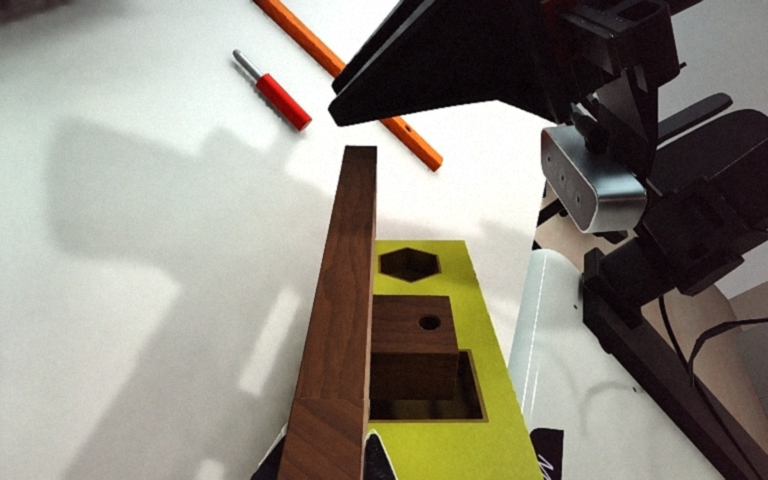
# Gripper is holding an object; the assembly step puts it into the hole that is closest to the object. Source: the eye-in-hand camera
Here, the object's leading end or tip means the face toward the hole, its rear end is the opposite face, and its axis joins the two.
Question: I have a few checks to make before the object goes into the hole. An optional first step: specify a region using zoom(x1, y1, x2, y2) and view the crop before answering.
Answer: zoom(200, 130, 550, 480)
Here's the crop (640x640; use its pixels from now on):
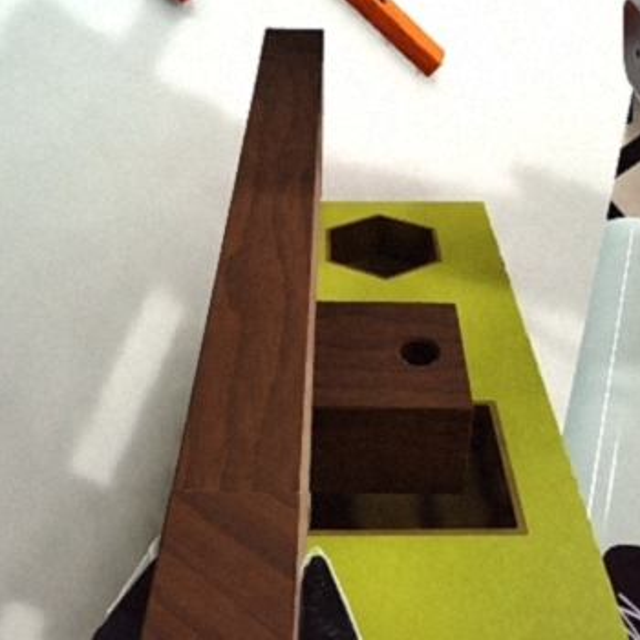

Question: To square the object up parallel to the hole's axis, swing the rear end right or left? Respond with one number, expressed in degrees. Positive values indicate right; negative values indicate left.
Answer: -1

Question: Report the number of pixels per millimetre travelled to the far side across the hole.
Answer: 4.0

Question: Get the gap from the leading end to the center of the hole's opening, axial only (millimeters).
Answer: 3 mm

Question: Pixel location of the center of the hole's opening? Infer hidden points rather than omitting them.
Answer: (406, 462)

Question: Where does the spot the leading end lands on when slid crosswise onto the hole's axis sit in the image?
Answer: (406, 449)

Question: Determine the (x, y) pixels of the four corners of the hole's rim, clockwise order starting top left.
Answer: (310, 405), (488, 404), (518, 528), (308, 529)

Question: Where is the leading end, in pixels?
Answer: (368, 433)

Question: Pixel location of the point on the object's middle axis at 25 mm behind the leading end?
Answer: (372, 327)

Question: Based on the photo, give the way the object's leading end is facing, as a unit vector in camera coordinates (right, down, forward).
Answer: [-0.02, 0.86, 0.52]

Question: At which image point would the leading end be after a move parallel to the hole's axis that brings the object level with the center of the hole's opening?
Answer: (367, 446)

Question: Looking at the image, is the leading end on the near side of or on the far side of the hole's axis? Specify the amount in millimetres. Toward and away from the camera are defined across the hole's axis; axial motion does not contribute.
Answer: far side, 3 mm
